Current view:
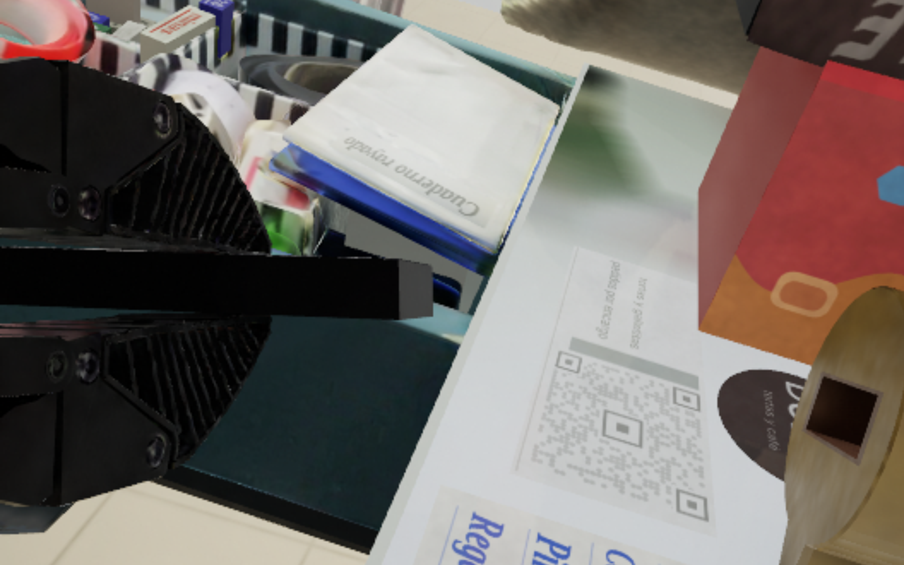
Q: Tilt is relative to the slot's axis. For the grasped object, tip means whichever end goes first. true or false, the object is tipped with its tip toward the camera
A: true

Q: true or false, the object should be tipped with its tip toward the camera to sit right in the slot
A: false

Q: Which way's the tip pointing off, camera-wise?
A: Toward the camera.

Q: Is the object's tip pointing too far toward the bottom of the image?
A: No

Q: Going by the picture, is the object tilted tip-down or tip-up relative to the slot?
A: tip-up

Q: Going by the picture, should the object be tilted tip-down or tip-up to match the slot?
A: tip-down

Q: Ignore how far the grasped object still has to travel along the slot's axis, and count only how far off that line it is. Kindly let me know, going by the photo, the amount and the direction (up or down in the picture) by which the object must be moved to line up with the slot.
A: Up, 1.6 mm

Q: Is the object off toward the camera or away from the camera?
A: away from the camera
